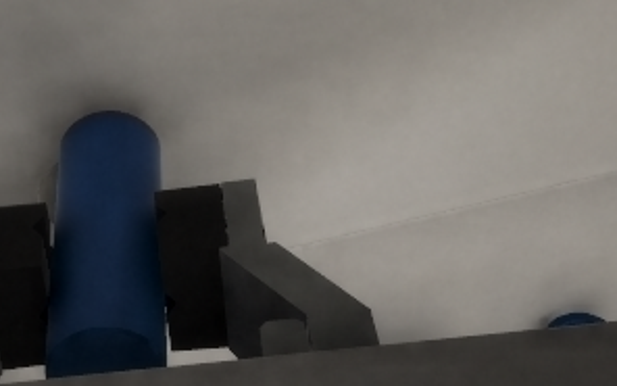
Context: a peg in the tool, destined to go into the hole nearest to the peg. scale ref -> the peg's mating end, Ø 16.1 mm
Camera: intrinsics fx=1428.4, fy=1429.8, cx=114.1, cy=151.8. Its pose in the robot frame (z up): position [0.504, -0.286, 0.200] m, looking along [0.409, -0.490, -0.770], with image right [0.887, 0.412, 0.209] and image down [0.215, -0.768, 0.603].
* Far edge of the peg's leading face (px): [121, 190]
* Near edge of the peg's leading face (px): [98, 109]
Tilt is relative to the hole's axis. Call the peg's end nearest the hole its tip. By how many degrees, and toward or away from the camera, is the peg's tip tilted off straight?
6 degrees, away from the camera.
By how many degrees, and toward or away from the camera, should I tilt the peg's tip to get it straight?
6 degrees, toward the camera.
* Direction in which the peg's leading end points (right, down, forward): [0.01, -0.58, 0.82]
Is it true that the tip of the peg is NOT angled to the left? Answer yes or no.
yes
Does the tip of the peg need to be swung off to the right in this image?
No.
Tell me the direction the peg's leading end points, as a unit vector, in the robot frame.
[0.21, 0.05, -0.98]
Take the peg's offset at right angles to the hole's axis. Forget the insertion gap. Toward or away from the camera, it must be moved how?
Away from the camera
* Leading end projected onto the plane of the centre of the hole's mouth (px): [105, 137]
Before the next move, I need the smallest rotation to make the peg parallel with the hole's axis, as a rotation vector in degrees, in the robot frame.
[-3, 12, 0]
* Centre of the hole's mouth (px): [88, 191]
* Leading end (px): [110, 150]
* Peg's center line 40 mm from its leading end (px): [107, 321]
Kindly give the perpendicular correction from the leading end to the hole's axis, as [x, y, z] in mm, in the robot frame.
[1.8, -11.0, 0.0]
